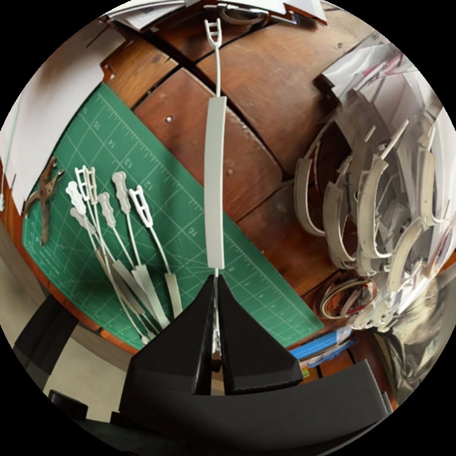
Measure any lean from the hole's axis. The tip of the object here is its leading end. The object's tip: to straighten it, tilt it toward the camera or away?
Away, by 11.7°.
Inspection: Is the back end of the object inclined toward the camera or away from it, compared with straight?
The back end is inclined 11.7° away from the camera.
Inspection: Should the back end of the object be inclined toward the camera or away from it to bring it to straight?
The back end should be inclined 11.7° toward the camera.
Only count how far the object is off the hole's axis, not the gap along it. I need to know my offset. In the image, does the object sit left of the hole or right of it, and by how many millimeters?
Right of it, 6 mm
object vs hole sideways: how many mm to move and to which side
6 mm, left
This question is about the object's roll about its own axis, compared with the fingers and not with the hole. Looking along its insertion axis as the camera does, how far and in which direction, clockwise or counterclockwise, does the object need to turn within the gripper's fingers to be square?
It needs to turn 22.8° counterclockwise in the fingers.
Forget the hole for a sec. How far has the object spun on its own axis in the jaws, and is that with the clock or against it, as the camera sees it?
22.8 degrees with the clock
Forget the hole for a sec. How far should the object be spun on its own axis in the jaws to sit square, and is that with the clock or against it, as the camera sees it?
22.8 degrees against the clock
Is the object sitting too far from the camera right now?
Yes
